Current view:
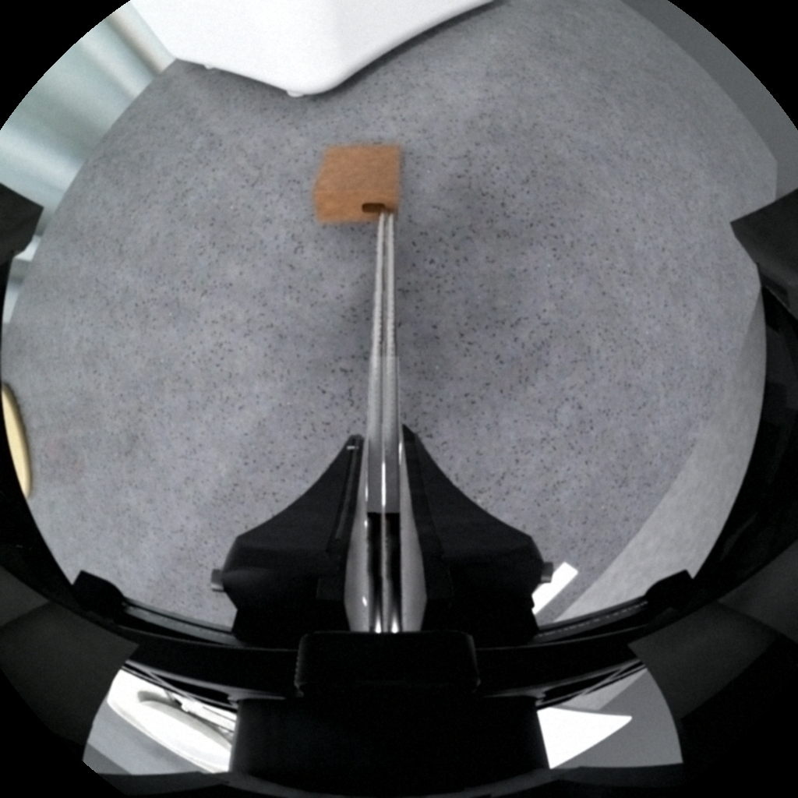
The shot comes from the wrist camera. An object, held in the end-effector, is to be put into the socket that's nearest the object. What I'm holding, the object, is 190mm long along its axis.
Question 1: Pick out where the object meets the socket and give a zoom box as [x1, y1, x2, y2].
[340, 190, 440, 290]
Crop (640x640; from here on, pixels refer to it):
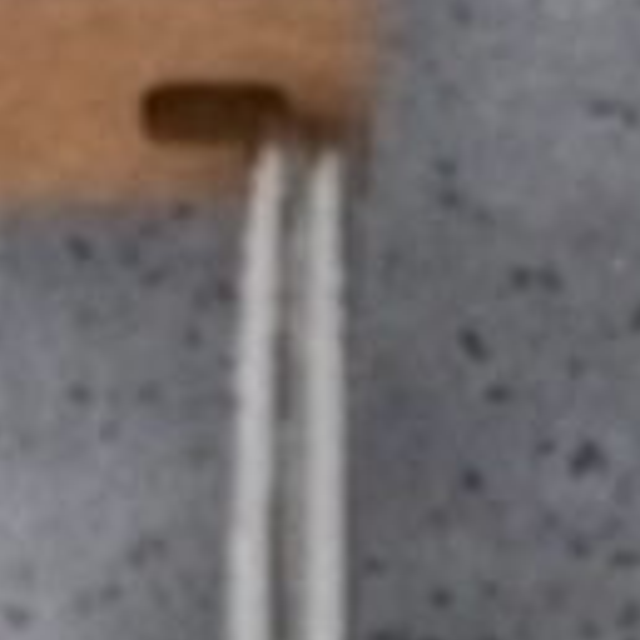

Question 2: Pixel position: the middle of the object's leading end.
(301, 125)

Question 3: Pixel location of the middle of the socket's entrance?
(215, 114)

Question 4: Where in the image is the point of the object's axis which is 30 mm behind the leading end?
(294, 435)

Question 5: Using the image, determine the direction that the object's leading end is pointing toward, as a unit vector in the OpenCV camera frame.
[0.00, -0.98, 0.18]

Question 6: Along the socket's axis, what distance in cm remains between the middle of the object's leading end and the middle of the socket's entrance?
0.2 cm

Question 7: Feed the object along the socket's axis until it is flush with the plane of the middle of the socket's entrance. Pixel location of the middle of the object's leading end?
(302, 113)

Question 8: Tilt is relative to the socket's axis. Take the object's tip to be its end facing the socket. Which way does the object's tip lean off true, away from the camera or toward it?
Toward

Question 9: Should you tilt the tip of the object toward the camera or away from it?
away

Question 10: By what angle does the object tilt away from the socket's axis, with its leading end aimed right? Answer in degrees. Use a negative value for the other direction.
-1

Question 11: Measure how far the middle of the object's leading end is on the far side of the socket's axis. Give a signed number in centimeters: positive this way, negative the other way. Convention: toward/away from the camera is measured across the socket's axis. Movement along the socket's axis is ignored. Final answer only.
-0.1
